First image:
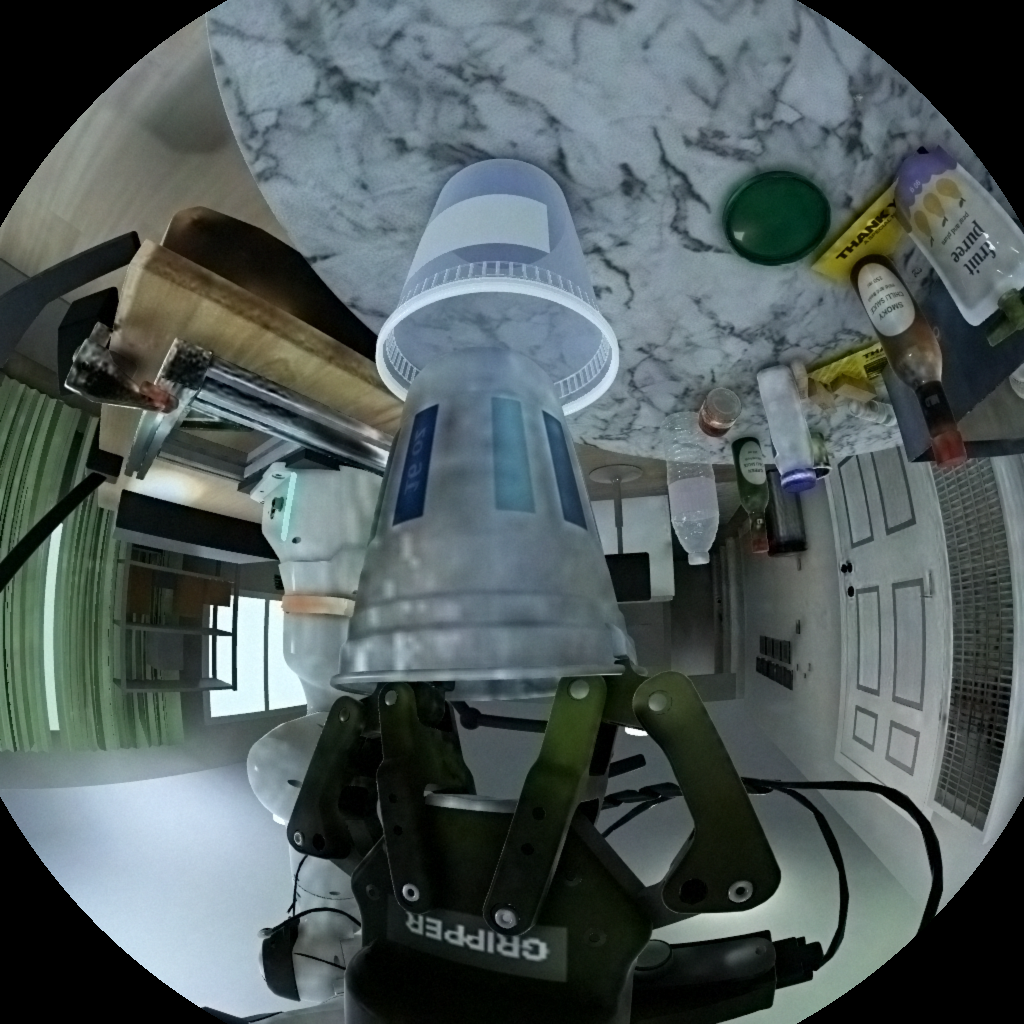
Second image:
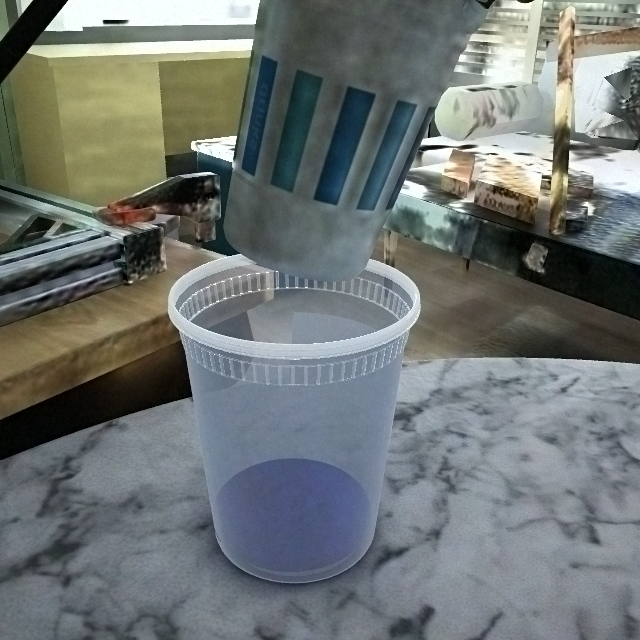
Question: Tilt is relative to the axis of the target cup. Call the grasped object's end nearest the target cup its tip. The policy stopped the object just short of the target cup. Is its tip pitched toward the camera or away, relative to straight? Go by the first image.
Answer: Its tip is pitched away from the camera.
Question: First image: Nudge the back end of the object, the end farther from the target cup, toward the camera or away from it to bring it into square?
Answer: Away from it
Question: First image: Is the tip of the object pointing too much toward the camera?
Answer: No
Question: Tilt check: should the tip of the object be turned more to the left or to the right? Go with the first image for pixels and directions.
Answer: right
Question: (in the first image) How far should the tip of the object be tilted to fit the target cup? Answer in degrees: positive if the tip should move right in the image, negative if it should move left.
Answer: +2°
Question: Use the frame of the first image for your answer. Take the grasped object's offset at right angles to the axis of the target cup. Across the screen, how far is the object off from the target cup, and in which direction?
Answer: 6.0 mm to the left
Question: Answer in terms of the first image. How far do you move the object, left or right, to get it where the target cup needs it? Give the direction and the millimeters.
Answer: 6.0 mm right
